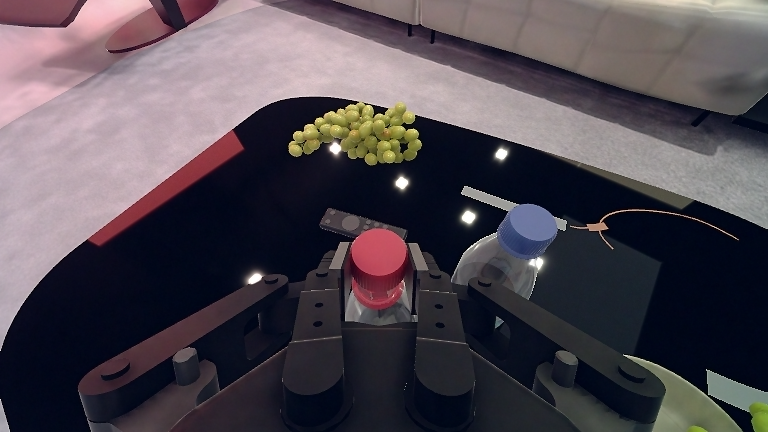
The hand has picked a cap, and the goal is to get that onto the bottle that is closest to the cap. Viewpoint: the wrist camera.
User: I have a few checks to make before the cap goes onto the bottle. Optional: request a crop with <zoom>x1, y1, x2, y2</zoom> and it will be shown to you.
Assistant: <zoom>310, 220, 410, 320</zoom>
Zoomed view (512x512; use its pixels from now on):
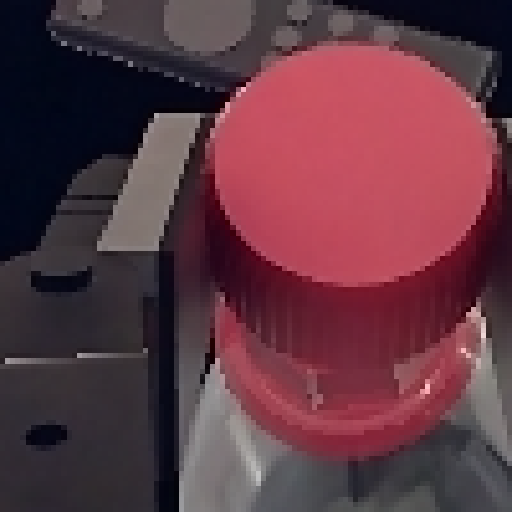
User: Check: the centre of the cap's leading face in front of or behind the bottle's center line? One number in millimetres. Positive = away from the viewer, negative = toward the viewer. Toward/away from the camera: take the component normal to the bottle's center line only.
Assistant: 0.5
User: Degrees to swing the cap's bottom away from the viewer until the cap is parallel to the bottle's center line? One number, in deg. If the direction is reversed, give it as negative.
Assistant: 3
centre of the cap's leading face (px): (351, 234)
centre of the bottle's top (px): (338, 266)
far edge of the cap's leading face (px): (330, 114)
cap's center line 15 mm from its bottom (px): (352, 162)
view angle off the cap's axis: 28 deg
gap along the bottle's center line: 6.6 mm
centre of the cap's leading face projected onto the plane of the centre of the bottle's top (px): (355, 259)
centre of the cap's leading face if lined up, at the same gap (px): (334, 241)
